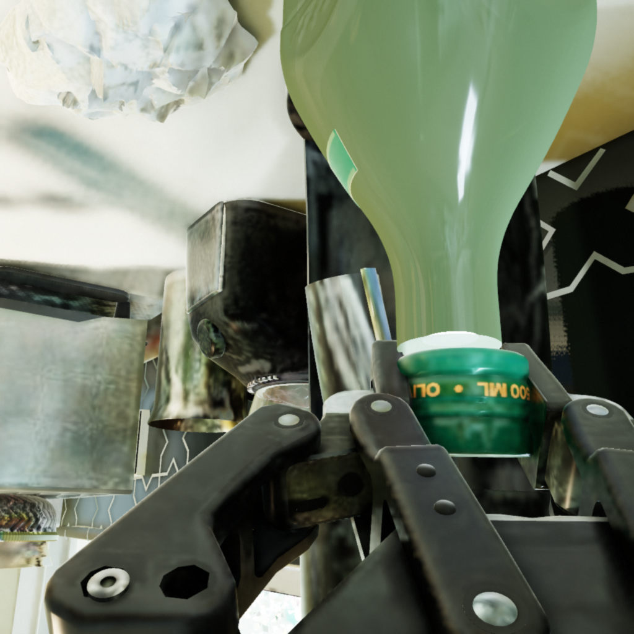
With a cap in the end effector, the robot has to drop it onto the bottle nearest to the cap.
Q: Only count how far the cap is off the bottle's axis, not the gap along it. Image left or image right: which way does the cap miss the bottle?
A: Image right

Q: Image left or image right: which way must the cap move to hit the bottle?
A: Image left

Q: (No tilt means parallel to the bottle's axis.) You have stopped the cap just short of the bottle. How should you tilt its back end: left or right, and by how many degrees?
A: Right, 2°

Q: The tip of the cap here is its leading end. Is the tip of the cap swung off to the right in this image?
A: Yes.

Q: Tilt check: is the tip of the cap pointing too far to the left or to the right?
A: right

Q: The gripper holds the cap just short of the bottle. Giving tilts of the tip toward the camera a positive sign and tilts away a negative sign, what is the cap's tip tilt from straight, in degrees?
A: +4°
